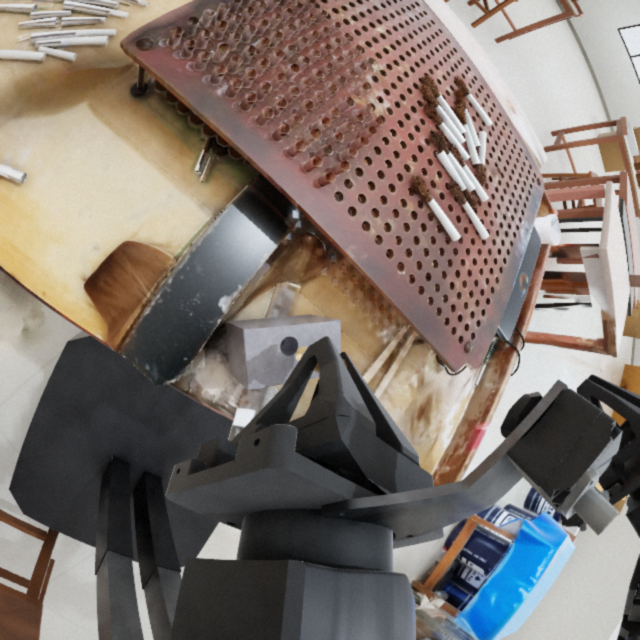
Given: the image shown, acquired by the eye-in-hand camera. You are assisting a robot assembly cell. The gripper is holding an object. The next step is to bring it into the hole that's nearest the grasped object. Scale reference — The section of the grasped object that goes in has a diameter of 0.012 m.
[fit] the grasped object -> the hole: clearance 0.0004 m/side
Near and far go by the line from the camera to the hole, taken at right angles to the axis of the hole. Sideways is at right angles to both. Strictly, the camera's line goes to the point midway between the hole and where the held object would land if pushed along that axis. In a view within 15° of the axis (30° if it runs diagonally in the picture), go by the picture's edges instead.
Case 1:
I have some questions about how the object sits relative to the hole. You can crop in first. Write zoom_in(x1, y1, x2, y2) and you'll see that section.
zoom_in(240, 310, 340, 410)
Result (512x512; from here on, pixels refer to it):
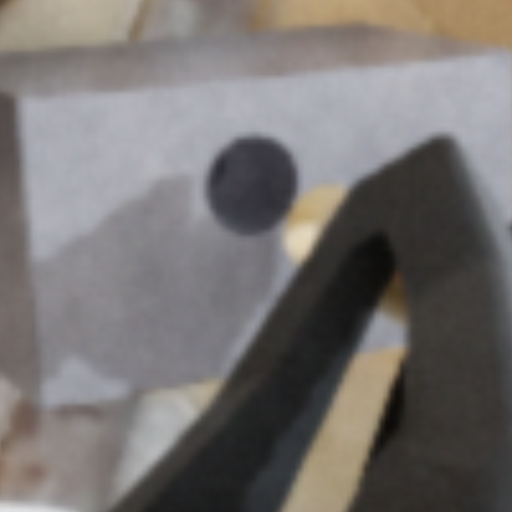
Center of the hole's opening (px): (252, 185)
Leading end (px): (323, 229)
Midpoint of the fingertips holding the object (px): (451, 205)
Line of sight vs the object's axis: 30.1 deg
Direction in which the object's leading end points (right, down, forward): [-0.50, -0.12, 0.86]
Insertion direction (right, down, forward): [-0.50, -0.10, 0.86]
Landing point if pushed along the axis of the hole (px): (274, 208)

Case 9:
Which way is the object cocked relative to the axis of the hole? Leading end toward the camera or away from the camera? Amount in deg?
Hard to tell from this view: somewhere between 14.0 deg toward and 15.0 deg away. A closer look or another angle would help.

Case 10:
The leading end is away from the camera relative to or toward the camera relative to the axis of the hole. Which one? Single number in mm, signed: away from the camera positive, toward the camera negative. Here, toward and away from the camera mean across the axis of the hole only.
4.2

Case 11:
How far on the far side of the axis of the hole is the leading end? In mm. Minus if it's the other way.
4.2

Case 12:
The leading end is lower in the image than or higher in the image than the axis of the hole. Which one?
Lower

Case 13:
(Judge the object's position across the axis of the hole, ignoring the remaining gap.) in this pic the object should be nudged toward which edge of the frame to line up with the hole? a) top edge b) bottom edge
a
